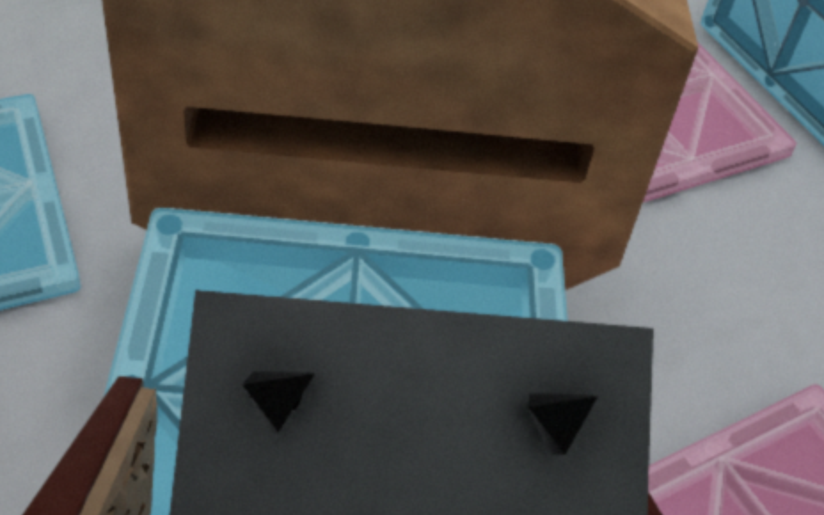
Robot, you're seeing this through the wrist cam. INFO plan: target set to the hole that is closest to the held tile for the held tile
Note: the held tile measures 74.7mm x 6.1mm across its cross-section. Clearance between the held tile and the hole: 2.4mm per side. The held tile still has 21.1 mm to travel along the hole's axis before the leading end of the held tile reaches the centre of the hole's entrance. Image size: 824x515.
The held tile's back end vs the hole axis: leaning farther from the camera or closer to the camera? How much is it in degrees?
farther, 1°
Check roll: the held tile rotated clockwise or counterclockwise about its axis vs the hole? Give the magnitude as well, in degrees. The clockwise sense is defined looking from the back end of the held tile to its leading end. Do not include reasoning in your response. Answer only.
clockwise, 1°
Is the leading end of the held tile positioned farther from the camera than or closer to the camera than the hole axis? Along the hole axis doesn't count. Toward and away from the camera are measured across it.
farther
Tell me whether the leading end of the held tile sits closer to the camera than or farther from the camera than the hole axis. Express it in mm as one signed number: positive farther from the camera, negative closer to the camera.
2.8
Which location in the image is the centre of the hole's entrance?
(388, 145)
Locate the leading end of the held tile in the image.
(358, 234)
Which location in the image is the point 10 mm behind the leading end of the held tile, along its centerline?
(354, 277)
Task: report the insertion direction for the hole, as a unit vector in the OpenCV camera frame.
[0.04, -0.71, 0.71]
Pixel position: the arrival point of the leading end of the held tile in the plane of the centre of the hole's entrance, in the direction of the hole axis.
(365, 154)
